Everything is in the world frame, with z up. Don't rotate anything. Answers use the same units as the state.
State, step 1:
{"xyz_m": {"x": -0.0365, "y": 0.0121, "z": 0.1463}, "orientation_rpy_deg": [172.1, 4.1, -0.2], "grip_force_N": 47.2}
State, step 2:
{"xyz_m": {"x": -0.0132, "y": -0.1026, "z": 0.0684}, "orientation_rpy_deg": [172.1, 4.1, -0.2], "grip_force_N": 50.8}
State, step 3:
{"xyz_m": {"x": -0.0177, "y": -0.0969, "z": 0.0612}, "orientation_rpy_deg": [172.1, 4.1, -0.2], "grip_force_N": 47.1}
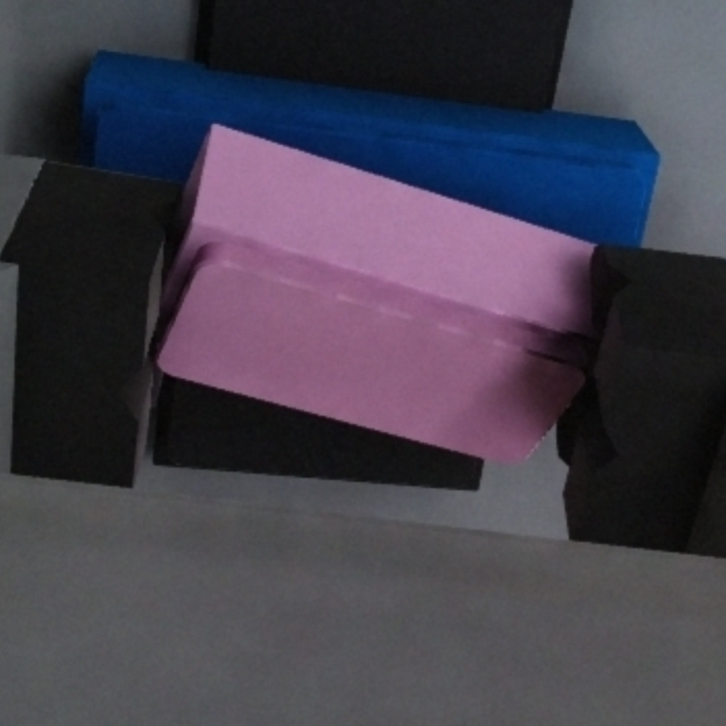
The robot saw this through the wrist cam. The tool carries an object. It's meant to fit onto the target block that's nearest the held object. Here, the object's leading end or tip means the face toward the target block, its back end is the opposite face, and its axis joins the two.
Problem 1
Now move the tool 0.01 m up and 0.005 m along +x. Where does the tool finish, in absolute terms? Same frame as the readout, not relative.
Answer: {"x": -0.0127, "y": -0.0969, "z": 0.0712}
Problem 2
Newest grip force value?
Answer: 47.1 N
